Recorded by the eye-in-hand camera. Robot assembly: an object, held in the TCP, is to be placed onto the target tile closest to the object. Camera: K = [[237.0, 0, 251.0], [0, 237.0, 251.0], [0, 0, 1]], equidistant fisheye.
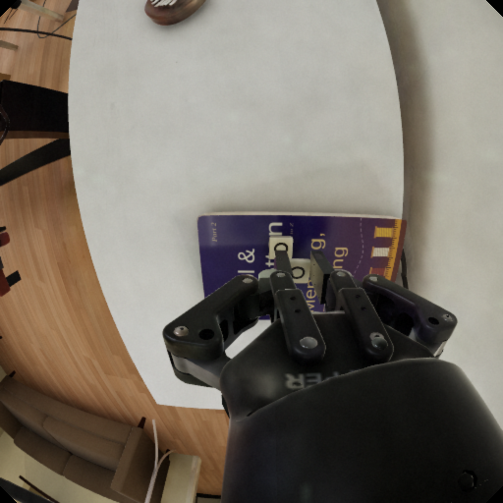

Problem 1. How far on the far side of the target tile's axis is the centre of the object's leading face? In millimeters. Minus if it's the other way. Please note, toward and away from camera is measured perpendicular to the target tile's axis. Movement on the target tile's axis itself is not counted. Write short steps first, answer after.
Leading end at (296, 269), target tile at (281, 248)
Gap along the axis ≈ 22.7 mm
Pushed straight on, it lands at (292, 258)
Its miss has a component of 12.7 px further from the camera
Scale that way ≈ 1.12 px/mm
Offset = 12.7 / 1.12 = 11.3 mm
Answer: +11.3
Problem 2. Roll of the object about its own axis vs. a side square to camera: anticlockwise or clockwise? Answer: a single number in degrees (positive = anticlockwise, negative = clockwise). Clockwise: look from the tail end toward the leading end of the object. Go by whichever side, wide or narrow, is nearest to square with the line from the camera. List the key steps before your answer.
Across its leading end, its midline runs from (283, 269) to (308, 269)
Square to the camera, that would run from (284, 272) to (308, 266)
So it's rolled about 18° clockwise
Answer: -18
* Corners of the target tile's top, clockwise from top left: (269, 237), (293, 237), (292, 259), (269, 259)
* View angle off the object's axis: 33°
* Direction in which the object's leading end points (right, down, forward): [0.03, -0.46, 0.89]
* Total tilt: 7°
